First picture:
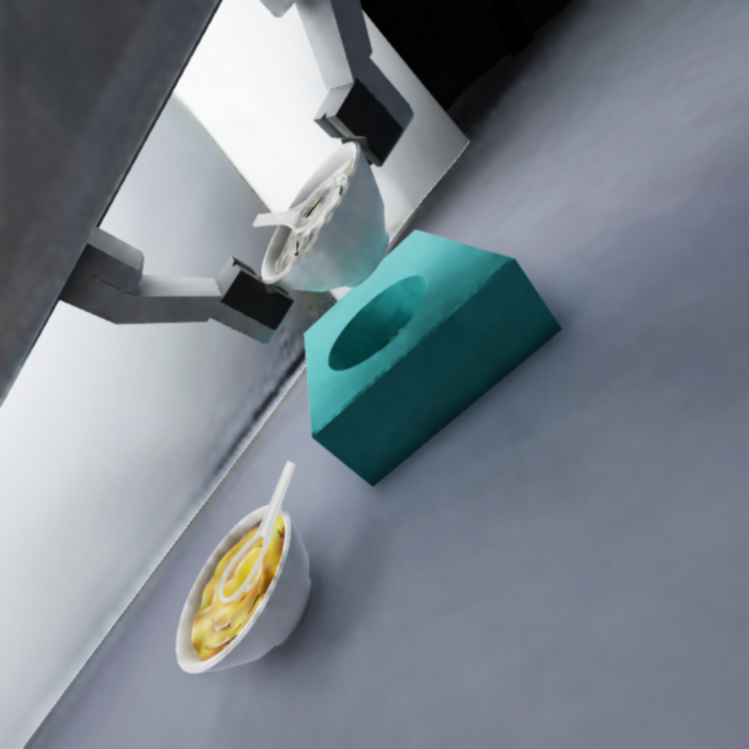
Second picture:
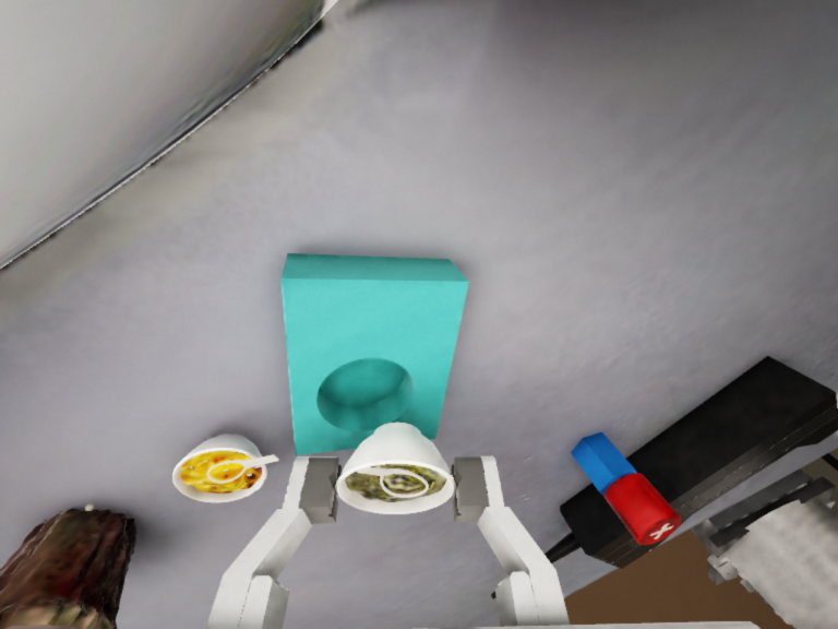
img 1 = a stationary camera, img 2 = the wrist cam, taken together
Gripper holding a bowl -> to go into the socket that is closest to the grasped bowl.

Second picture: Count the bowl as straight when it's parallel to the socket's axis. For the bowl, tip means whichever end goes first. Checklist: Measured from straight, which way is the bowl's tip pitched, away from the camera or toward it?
The tip is pitched 8° toward the camera.
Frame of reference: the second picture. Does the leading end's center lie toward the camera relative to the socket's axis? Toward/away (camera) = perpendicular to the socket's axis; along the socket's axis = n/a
no
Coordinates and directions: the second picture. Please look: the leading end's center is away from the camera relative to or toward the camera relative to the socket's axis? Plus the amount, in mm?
7.4 mm away
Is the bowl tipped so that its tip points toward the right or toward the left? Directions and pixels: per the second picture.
Its tip points toward the right.
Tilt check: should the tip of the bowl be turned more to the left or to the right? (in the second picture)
left
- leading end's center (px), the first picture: (365, 259)
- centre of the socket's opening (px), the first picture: (375, 321)
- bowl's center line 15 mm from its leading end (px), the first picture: (325, 227)
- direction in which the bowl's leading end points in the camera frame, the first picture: [0.73, 0.42, 0.53]
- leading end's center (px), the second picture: (397, 435)
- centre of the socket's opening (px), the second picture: (367, 397)
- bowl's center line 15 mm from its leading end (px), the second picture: (396, 472)
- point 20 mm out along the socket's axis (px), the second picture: (372, 433)
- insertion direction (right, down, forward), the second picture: [-0.24, -0.49, 0.84]
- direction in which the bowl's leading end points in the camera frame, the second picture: [-0.02, -0.64, 0.77]
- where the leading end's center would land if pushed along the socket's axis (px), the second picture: (390, 404)
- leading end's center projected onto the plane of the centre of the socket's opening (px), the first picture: (403, 303)
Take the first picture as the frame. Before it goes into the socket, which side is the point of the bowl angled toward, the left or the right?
It's angled toward the right.
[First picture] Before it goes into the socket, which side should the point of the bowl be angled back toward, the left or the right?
It should be angled back toward the left.
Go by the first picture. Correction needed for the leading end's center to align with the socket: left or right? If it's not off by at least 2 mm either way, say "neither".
left
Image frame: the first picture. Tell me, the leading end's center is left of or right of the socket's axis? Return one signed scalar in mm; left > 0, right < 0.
-10.6
